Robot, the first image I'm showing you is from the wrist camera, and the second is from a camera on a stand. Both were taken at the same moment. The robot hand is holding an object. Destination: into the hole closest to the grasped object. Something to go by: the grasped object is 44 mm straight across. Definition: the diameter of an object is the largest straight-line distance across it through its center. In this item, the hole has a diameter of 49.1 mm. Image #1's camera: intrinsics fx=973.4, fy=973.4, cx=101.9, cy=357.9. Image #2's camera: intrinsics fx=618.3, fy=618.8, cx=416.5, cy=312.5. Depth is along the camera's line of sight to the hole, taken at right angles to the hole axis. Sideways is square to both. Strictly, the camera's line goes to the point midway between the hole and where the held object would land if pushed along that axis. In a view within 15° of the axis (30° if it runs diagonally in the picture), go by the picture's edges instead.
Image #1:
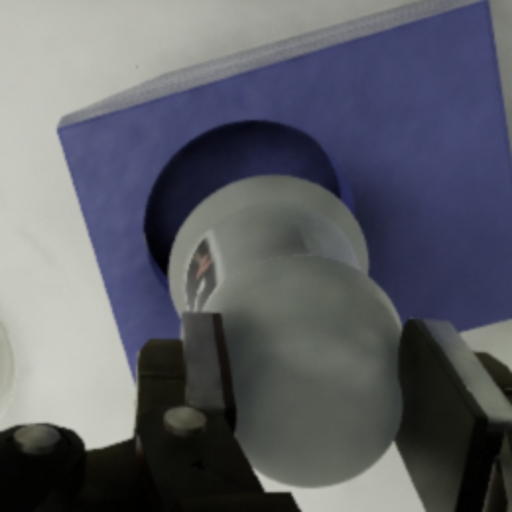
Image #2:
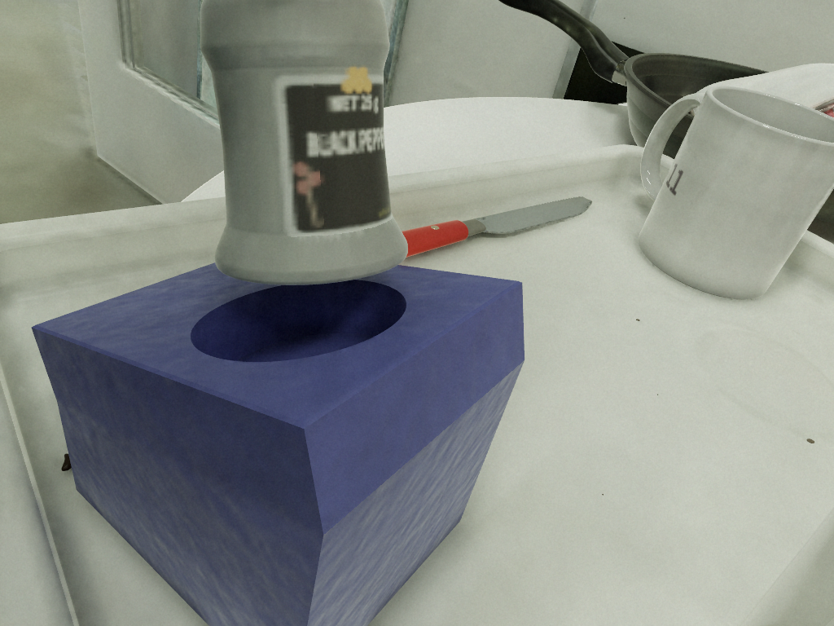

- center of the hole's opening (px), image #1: x=249, y=227
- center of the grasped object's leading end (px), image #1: x=266, y=269
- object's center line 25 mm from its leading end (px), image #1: x=280, y=312
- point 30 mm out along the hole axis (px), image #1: x=267, y=262
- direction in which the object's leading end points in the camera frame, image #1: [0.04, -0.43, 0.90]
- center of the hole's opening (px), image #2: x=300, y=314
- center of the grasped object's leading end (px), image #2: x=314, y=258
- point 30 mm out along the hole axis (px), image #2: x=278, y=184
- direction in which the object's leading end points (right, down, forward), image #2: [0.02, 0.94, 0.34]
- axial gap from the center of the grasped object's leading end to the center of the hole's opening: 11.1 mm
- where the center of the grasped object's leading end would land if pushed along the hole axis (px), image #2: x=321, y=302
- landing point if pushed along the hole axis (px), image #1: x=260, y=256
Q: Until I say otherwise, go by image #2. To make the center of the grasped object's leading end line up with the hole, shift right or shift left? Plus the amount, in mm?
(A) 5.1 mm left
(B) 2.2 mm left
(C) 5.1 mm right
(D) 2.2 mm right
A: A
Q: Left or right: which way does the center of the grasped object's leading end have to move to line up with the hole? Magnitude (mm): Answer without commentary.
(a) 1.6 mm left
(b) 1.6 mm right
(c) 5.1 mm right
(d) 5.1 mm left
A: d
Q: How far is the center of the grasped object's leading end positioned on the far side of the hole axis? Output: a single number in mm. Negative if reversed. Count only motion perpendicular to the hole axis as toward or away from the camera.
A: 5.6
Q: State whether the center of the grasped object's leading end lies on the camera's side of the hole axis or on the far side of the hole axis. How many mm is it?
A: 5.6 mm to the far side
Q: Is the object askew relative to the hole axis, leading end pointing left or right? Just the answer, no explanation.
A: left
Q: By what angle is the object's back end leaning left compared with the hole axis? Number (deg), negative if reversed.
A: -4
